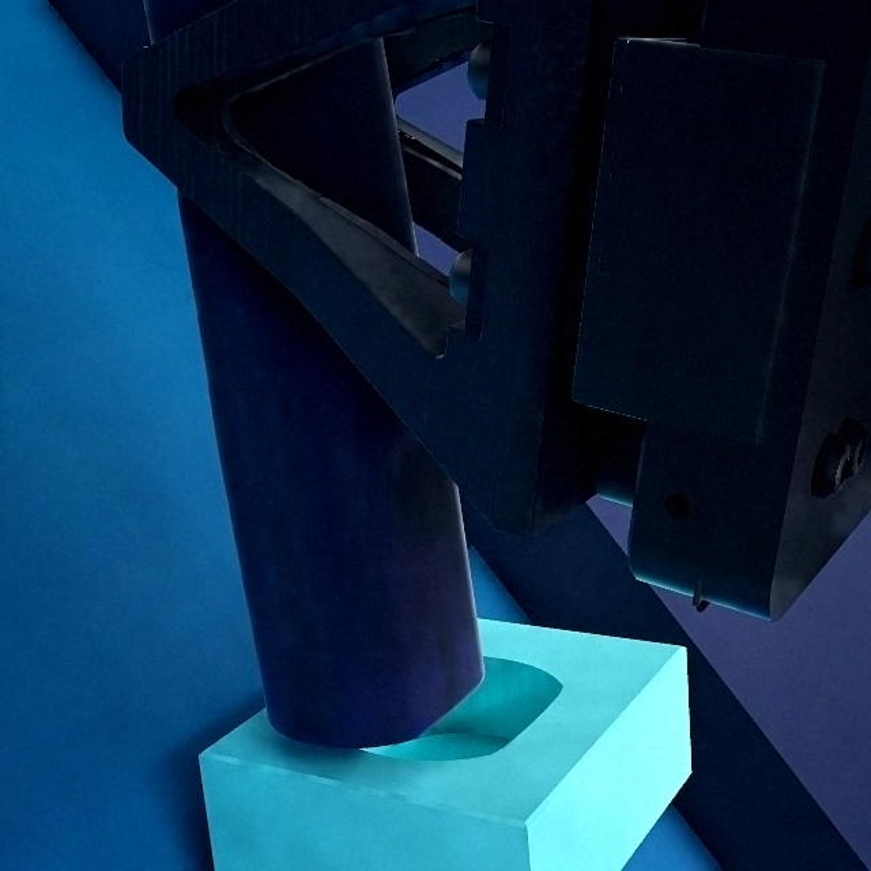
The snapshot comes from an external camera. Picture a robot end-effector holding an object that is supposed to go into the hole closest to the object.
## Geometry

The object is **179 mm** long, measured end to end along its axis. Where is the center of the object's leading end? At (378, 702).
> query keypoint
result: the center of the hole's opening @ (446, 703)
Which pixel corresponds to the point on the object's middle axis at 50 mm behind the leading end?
(326, 386)
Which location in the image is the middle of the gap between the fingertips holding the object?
(231, 95)
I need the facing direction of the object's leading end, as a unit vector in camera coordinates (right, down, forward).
[0.14, 0.97, 0.21]
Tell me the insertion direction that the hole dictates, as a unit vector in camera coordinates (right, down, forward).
[0.09, 0.97, 0.25]
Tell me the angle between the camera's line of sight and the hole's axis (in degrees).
64.4°
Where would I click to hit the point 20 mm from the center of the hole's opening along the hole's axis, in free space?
(435, 586)
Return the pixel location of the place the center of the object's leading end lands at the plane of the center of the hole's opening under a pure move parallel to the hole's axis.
(381, 730)
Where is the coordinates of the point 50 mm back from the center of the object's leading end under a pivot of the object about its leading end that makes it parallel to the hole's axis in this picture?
(345, 386)
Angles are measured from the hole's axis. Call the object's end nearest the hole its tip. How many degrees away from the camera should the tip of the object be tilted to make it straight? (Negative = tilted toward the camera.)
2.2°
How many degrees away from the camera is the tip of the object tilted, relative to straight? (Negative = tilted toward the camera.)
-2.2°
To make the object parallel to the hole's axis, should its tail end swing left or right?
Right
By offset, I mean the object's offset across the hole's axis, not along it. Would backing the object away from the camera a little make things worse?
No
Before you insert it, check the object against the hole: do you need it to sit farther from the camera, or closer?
Farther
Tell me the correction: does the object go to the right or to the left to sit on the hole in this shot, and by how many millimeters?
To the right, 11 millimeters
